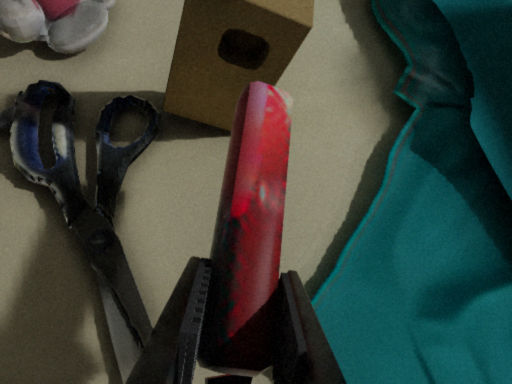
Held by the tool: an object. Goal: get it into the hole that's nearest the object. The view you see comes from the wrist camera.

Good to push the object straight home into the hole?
Not yet. Move the object 13 mm to the left and 6 mm away from the viewer. Then slide it straight in.
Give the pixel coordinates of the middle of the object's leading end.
(265, 95)
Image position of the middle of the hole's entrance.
(243, 50)
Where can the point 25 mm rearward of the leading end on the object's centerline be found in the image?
(259, 145)
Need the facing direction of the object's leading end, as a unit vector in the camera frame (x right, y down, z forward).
[0.11, -0.89, 0.44]
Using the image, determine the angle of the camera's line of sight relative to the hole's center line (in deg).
44
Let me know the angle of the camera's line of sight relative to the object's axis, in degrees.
49
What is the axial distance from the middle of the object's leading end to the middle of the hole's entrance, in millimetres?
30
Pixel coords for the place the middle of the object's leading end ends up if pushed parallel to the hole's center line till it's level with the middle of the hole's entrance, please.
(271, 43)
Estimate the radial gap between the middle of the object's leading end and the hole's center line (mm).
14
